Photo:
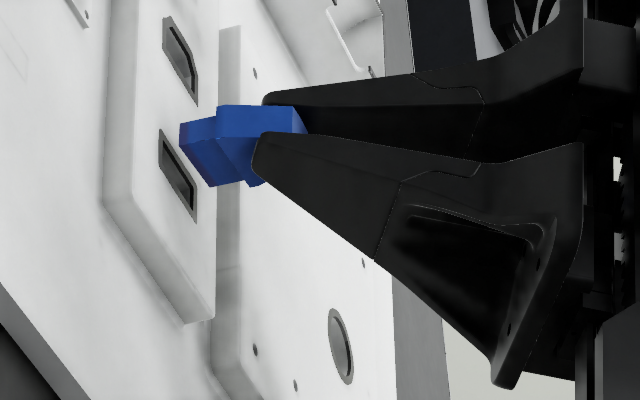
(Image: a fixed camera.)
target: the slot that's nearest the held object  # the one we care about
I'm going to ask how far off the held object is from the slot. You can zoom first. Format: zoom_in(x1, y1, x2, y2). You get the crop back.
zoom_in(130, 40, 330, 240)
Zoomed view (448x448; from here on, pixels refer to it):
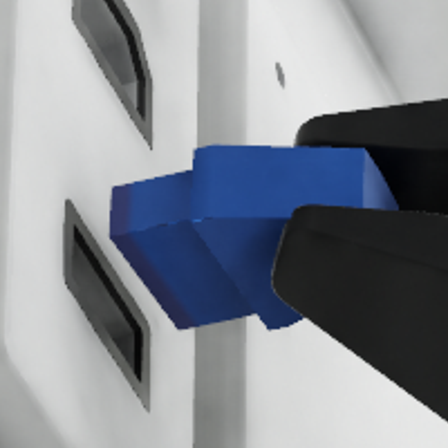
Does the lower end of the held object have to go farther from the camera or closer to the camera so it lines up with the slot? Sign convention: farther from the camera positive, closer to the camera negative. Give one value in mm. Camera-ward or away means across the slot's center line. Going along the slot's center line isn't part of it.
-0.7
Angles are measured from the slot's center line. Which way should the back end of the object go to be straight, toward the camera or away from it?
Away from the camera, by 3°.
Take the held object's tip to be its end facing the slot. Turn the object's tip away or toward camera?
toward
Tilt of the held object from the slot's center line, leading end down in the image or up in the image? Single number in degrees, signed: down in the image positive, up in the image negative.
-1
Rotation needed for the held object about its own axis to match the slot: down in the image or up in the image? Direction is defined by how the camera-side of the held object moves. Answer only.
Up
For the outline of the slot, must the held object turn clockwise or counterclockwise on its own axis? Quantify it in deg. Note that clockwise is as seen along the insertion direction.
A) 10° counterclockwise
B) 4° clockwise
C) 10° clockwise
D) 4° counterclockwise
B
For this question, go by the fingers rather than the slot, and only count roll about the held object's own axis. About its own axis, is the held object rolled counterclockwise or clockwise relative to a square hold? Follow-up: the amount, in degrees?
Counterclockwise, 9°
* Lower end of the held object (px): (145, 259)
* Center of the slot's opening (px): (107, 304)
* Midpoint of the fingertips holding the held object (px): (281, 217)
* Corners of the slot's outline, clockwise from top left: (72, 220), (143, 330), (141, 386), (70, 276)
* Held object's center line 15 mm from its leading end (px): (277, 230)
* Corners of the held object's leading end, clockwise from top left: (110, 186), (181, 281), (178, 331), (108, 236)
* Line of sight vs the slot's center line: 72°
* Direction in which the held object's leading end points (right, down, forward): [-0.93, 0.19, 0.30]
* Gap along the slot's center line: 5.0 mm
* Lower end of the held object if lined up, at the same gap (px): (151, 293)
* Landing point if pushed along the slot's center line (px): (101, 270)
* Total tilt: 3°
